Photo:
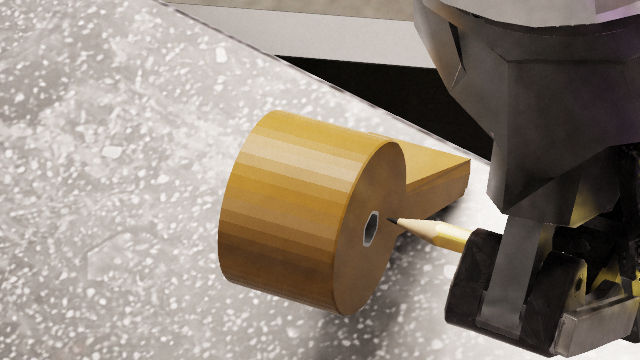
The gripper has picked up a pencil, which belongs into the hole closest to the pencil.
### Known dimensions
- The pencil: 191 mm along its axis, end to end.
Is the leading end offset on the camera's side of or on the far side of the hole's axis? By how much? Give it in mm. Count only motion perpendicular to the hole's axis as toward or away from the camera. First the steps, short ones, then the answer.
Leading end at (386, 218), hole at (370, 228)
Gap along the axis ≈ 1.8 mm
Pushed straight in, it lands at (380, 216)
Its miss has a component of 6.5 px away from the camera
Scale that way ≈ 1.14 px/mm
Offset = 6.5 / 1.14 = 5.7 mm
Answer: 5.7 mm to the far side
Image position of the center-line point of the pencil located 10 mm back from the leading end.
(420, 228)
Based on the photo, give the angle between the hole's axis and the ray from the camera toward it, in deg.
72
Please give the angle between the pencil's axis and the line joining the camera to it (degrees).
71
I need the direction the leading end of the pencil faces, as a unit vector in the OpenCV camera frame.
[-0.90, -0.26, 0.35]
